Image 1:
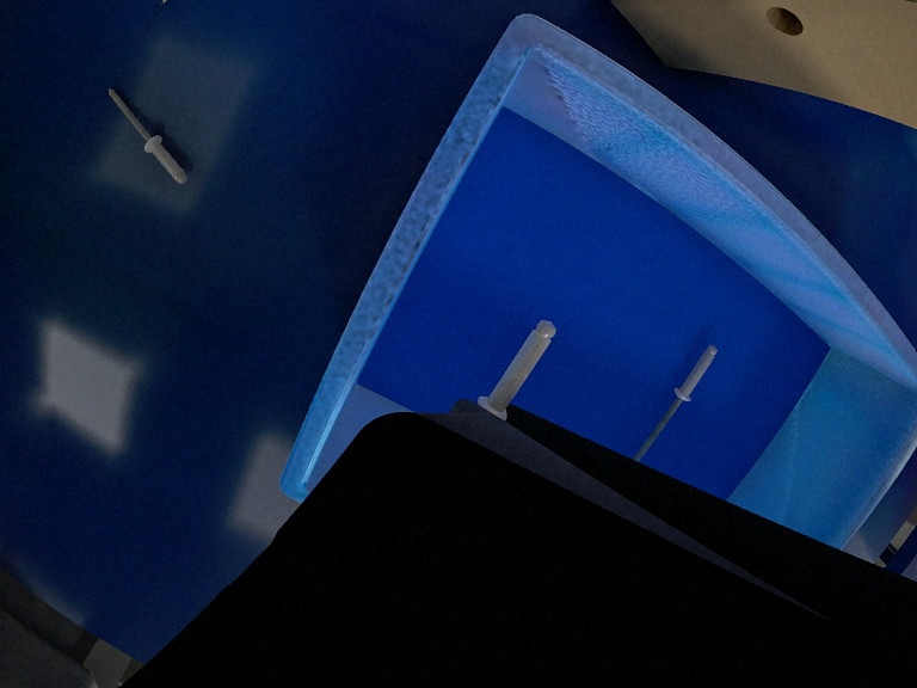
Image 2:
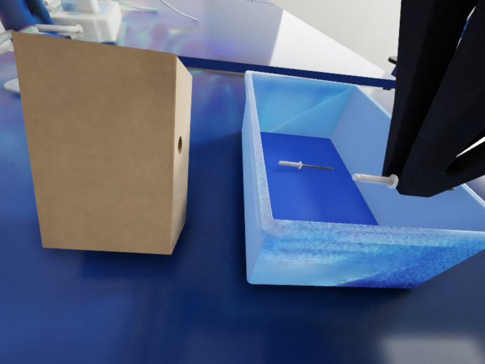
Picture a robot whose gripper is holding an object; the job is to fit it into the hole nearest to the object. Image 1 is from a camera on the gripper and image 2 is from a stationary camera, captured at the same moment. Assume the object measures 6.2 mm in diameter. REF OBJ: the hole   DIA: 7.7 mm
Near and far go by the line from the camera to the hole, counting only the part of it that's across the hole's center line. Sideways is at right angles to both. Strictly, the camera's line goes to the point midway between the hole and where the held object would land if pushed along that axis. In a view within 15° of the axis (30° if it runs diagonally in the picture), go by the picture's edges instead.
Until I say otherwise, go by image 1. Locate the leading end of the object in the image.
(551, 321)
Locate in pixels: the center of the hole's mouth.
(784, 21)
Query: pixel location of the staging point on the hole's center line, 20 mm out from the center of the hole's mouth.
(748, 97)
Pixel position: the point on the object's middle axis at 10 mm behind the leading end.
(517, 372)
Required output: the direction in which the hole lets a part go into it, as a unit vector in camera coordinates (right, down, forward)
[0.49, -0.83, -0.27]
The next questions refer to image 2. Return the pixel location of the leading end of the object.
(352, 176)
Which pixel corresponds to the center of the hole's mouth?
(180, 145)
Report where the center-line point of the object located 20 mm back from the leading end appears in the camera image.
(397, 182)
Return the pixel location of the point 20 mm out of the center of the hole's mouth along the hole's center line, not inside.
(227, 150)
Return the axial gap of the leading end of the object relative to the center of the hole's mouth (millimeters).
72
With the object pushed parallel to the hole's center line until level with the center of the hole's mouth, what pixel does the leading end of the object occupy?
(174, 160)
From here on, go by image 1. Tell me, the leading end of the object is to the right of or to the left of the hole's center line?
Left
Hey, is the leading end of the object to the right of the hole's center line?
No
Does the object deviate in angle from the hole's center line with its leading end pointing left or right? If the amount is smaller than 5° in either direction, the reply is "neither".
neither
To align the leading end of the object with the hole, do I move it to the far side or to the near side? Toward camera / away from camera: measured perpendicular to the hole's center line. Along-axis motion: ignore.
Far side
